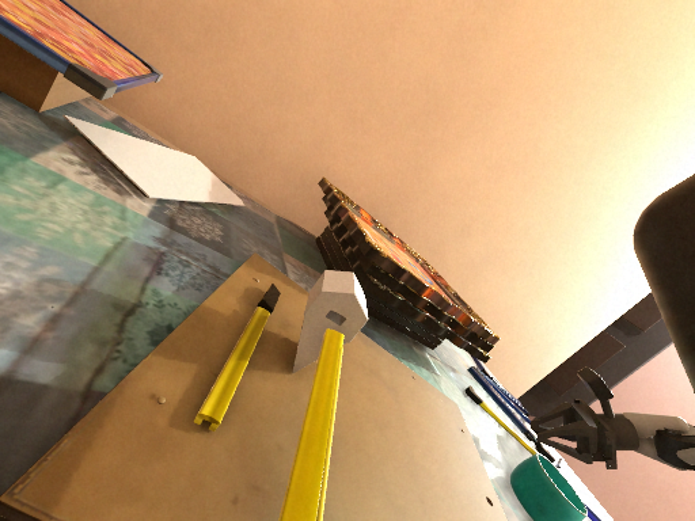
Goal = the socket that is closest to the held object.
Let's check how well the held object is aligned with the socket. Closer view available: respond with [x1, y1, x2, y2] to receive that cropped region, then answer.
[270, 280, 410, 420]
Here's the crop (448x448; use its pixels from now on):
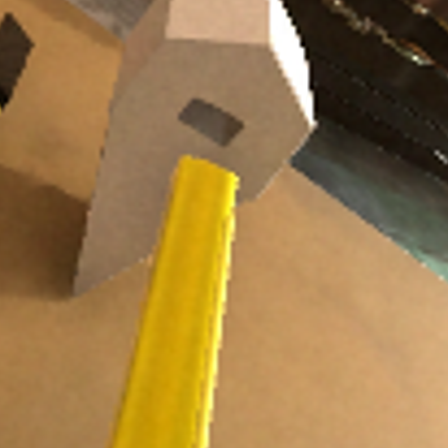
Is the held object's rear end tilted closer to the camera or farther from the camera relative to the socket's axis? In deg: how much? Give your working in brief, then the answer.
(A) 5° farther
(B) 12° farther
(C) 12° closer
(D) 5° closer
If it were straight, the held object would be seen about 32° from end-on
It's seen about 37° from end-on
Its rear end leans 37 - 32 = 5° farther from the camera, so its leading end points closer to the camera
So: A
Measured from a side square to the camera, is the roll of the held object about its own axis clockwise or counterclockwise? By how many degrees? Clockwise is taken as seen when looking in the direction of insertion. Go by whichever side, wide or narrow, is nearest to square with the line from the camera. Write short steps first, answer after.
Across its leading end, its midline runs from (177,163) to (233,185)
Square to the camera, that would run from (175,168) to (235,180)
So it's rolled about 12° clockwise
So: 12° clockwise
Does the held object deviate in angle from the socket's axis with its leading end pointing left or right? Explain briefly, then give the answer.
Leading end at (205,174)
50 mm back along its center line: (170,355)
If it were straight, that would be at (195,334)
The difference has a component of 24.0 px left
At about 6.0 px/mm, that's 24.0 / 6.0 = 4.0 mm
Its rear end leans asin(4.0 / 50) = 5° that way, so its leading end points right
So: right
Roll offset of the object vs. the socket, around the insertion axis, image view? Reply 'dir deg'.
ccw 13
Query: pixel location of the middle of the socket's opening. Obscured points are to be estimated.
(211,121)
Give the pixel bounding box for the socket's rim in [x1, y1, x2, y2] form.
[177, 97, 244, 146]
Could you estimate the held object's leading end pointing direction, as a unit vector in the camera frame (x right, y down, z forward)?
[0.08, -0.40, 0.91]
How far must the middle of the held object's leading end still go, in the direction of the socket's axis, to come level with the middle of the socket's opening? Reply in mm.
22.3 mm
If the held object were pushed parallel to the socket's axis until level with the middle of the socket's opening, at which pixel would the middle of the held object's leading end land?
(208,123)
